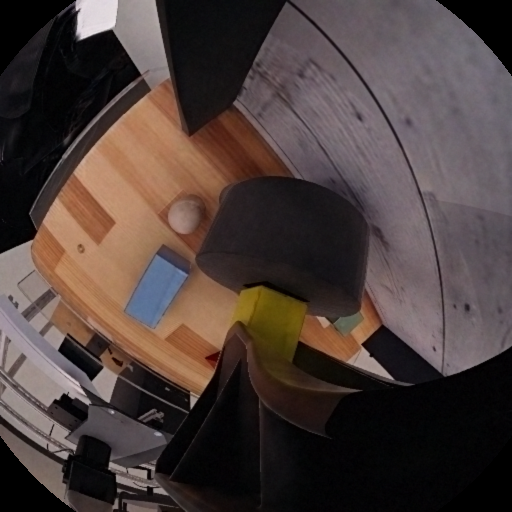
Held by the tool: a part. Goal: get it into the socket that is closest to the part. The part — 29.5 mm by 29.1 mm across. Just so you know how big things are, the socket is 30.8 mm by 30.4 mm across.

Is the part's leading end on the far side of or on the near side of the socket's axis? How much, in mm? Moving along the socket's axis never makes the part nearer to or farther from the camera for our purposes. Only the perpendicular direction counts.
Hard to tell from this view: somewhere between 7.0 mm to the near side and 4.0 mm to the far side. I'd look again from closer, or from another side.
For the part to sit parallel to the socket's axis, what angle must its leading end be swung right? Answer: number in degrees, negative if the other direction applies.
1
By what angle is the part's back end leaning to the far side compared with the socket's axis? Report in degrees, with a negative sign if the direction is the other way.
0
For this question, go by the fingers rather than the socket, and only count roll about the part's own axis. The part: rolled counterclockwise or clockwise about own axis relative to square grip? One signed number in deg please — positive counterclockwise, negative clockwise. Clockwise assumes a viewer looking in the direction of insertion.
1
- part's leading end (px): [273, 296]
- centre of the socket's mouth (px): [274, 293]
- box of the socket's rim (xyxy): [241, 280, 311, 302]
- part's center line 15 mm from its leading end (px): [265, 322]
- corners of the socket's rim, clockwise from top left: [241, 285], [266, 280], [311, 301], [280, 302]
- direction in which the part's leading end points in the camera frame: [0.30, -0.89, 0.35]
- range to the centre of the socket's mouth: 12.5 cm
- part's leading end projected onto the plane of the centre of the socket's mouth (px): [274, 291]
